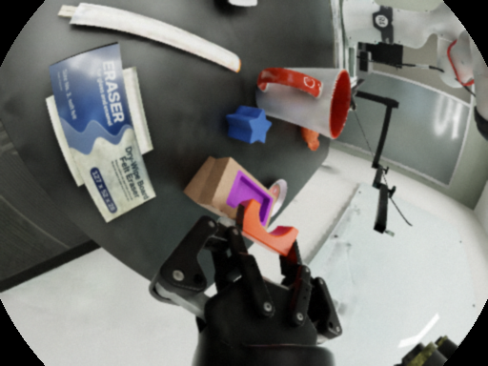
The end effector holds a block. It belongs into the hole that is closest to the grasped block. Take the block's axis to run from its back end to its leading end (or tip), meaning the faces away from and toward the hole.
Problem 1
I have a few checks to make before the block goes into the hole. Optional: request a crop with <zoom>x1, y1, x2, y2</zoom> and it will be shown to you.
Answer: <zoom>170, 150, 340, 320</zoom>
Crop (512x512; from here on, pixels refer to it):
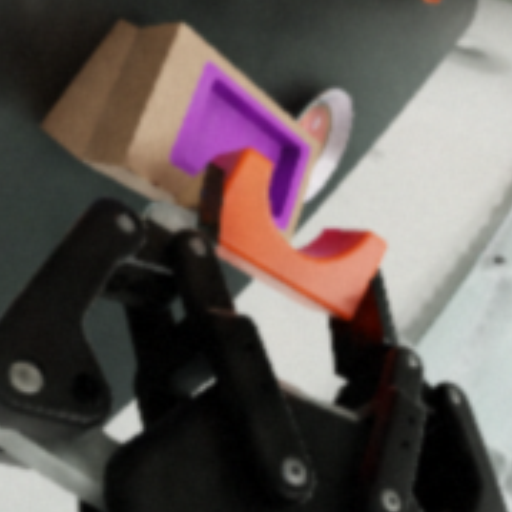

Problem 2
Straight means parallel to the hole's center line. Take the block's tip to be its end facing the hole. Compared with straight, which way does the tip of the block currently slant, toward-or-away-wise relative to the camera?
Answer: Away from the camera

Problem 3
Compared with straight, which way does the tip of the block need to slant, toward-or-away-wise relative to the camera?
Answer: Toward the camera

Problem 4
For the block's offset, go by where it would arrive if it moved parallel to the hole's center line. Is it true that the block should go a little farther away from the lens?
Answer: Yes

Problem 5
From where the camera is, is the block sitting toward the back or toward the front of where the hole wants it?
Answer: front

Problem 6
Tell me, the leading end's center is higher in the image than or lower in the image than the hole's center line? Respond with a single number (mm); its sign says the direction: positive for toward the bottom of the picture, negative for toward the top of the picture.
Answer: 29.8

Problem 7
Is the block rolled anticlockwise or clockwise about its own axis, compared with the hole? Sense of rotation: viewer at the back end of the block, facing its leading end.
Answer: clockwise

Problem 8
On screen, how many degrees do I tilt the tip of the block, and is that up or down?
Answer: 5°, up

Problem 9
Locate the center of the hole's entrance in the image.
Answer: (250, 153)

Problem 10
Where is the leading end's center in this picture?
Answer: (263, 234)

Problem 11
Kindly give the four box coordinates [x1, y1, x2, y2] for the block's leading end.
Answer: [170, 152, 343, 309]

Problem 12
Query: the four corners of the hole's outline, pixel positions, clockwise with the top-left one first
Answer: (215, 75), (302, 148), (280, 219), (183, 159)

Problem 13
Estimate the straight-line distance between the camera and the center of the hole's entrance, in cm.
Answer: 22.8 cm

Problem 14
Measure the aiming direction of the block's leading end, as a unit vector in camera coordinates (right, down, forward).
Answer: [-0.36, 0.18, 0.92]

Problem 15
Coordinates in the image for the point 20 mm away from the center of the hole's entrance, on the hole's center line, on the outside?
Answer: (290, 156)

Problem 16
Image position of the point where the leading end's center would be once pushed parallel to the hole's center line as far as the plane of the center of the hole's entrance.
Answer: (209, 224)
